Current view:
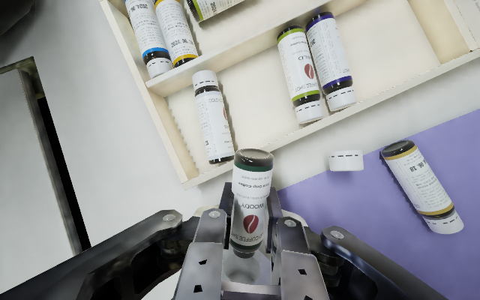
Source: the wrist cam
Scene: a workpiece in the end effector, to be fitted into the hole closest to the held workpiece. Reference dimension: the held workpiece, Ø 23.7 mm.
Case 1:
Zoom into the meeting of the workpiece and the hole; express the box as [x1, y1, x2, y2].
[130, 90, 340, 300]
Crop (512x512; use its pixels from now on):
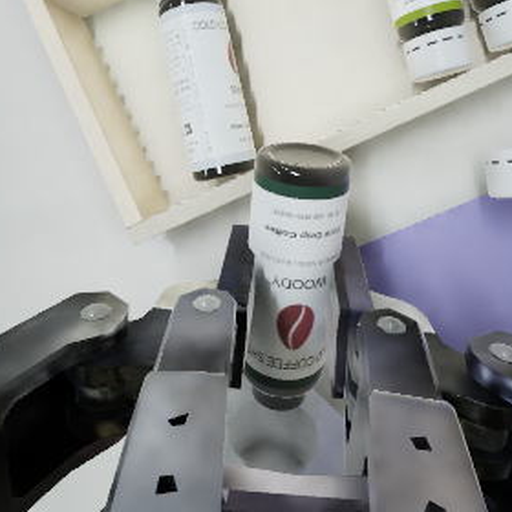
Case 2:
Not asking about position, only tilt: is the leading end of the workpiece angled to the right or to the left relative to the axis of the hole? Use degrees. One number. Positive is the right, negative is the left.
0
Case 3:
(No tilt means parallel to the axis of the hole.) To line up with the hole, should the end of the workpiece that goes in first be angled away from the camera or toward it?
toward
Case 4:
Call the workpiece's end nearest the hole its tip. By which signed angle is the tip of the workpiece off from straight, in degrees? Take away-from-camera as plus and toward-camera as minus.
+2°
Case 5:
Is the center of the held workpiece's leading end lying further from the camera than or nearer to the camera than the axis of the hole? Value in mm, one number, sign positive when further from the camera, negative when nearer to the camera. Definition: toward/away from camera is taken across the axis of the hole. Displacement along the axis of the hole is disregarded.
+6.4
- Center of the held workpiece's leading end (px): (278, 387)
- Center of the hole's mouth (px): (273, 432)
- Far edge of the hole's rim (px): (277, 397)
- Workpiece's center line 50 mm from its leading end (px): (296, 229)
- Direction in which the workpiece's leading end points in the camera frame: [-0.08, 0.95, 0.29]
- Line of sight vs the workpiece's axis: 46°
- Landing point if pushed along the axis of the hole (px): (275, 413)
